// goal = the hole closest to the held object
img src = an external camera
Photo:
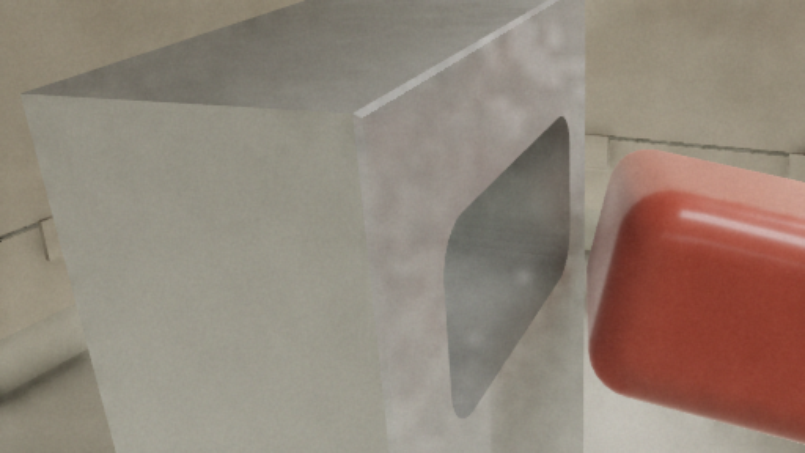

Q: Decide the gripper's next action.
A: Tilt the held object's back end 6.5° up in the image and 16.9° toward the camera, pivoting on its leading end. Turn it 13.3° counterclockwise, as seen from its back end. Move the held object 2.8 mm down in the image and 11.5 mm toward the camera. Then push it straight in.
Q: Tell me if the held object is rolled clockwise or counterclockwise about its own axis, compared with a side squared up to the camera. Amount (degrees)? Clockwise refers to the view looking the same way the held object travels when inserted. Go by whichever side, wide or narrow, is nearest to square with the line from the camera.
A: counterclockwise, 13.1°
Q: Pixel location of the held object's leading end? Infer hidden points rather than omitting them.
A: (600, 247)
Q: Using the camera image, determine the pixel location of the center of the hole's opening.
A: (519, 251)
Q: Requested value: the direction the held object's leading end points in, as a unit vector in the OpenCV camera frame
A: [-0.96, -0.23, 0.15]
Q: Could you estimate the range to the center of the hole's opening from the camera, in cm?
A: 15.7 cm
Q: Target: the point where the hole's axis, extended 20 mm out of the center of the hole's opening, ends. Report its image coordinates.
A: (629, 266)
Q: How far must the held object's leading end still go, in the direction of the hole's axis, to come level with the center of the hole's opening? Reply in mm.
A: 12.1 mm
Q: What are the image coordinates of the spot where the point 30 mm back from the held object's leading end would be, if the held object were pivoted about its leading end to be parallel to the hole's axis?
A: (772, 267)
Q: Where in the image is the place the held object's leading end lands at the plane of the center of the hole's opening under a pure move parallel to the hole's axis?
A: (539, 239)
